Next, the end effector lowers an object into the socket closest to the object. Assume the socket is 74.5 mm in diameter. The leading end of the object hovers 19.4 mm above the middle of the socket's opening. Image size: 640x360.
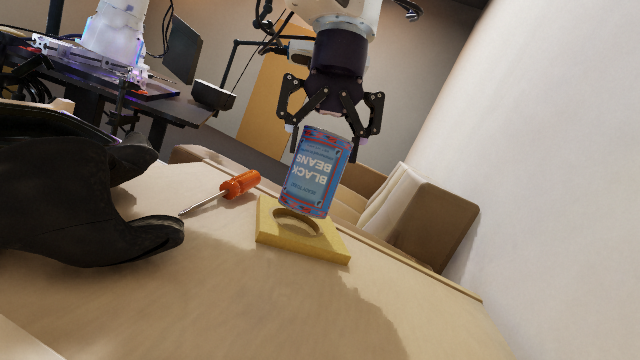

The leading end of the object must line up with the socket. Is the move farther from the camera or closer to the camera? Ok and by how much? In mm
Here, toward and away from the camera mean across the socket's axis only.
Unclear from this view: probably between 13 mm closer and 3 mm farther. I'd look again from closer, or from another side.

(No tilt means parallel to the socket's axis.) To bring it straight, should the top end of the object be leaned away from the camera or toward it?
Lean it 9 degrees toward the camera.

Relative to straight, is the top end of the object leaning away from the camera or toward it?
It leans 9 degrees away from the camera.

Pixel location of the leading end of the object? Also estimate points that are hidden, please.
(301, 209)

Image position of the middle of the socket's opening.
(296, 220)

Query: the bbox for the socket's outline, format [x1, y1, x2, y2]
[272, 207, 319, 235]

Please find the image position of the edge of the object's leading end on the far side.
(303, 205)

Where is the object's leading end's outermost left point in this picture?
(277, 200)

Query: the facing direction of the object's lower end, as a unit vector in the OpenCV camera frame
[-0.35, 0.94, 0.05]

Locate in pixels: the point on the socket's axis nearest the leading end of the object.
(301, 209)

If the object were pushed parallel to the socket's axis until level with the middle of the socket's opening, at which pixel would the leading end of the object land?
(296, 220)
